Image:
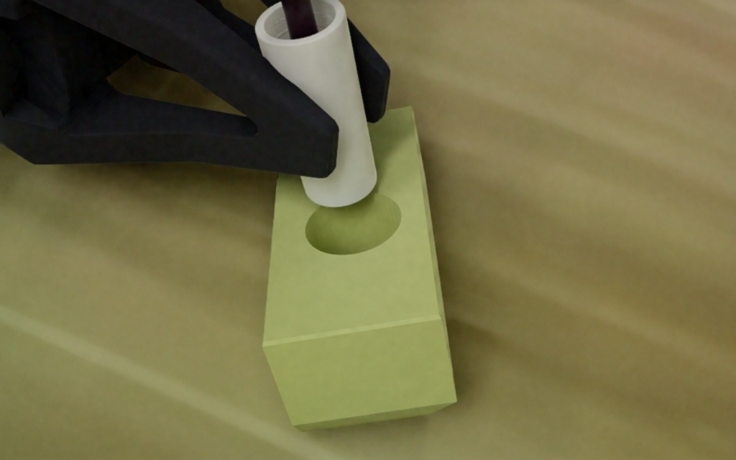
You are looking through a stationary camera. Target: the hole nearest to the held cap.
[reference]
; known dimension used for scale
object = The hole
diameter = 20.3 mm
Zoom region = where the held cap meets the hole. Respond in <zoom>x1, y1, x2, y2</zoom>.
<zoom>130, 0, 520, 390</zoom>
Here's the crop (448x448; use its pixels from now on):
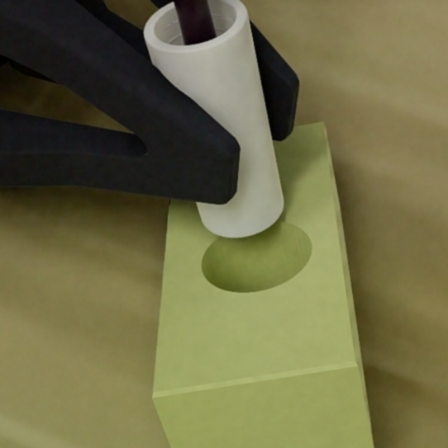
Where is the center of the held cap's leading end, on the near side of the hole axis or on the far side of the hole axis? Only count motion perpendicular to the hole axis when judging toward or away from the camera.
far side
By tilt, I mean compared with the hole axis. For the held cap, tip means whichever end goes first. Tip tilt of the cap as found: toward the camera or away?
As found, the tip is tilted 6° away from the camera.
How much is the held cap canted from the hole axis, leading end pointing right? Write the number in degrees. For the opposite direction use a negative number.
0
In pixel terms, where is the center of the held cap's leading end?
(242, 209)
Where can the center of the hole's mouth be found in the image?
(256, 255)
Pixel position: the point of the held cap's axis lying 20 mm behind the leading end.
(221, 124)
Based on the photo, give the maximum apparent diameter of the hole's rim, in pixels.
113
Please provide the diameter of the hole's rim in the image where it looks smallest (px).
68
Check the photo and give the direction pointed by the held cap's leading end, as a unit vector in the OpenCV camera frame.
[0.16, 0.70, 0.69]
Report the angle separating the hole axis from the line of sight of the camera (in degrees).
53
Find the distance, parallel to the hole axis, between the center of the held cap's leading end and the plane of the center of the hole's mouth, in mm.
2.8 mm
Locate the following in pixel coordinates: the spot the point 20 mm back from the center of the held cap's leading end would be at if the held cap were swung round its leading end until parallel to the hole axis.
(219, 118)
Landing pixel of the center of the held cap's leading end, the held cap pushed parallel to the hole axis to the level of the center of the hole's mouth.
(245, 221)
